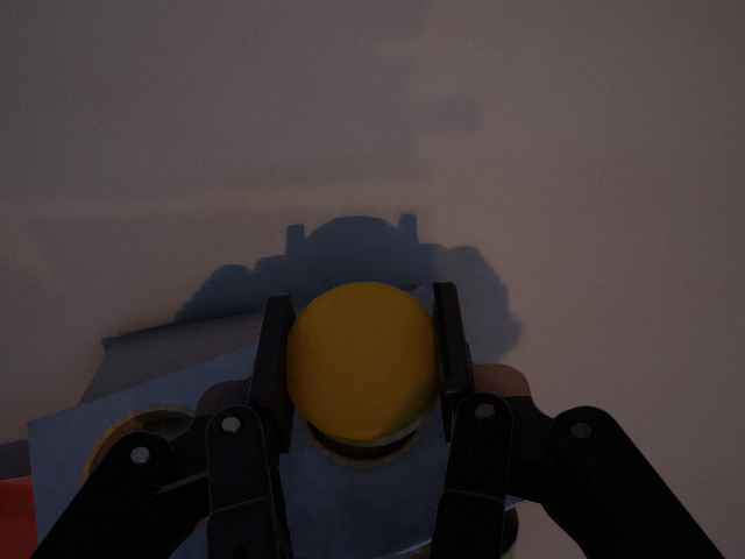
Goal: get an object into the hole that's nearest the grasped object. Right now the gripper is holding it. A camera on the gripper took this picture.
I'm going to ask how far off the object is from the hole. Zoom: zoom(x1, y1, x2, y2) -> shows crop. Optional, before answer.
zoom(190, 220, 510, 540)
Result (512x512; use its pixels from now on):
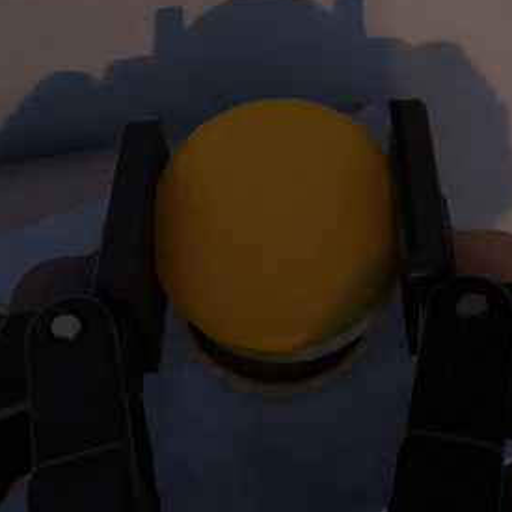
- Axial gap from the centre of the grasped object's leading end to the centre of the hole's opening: 41 mm
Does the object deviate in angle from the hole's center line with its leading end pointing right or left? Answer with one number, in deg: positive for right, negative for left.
4
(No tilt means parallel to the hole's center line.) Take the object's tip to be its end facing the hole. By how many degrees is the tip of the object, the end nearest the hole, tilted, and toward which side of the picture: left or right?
4° to the right
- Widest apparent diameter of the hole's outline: 198 px
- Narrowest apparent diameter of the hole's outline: 192 px
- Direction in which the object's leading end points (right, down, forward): [0.08, 0.39, 0.92]
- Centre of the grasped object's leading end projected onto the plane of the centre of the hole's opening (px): (287, 305)
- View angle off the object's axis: 15°
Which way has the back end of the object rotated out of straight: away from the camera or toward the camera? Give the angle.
Toward the camera, 5°
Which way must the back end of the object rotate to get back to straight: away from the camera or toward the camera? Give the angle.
Away from the camera, 5°
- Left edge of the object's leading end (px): (167, 250)
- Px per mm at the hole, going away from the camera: 4.5
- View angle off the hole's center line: 17°
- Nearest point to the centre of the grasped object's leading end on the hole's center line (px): (273, 214)
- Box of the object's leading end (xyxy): [167, 129, 404, 363]
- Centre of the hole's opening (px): (278, 282)
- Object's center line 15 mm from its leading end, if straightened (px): (283, 209)
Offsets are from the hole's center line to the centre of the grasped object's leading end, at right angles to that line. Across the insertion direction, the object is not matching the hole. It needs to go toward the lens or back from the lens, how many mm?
Back from the lens, 5 mm.
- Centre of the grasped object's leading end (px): (284, 240)
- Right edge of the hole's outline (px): (377, 276)
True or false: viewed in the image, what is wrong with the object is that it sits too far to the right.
True
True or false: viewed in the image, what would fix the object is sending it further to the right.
False
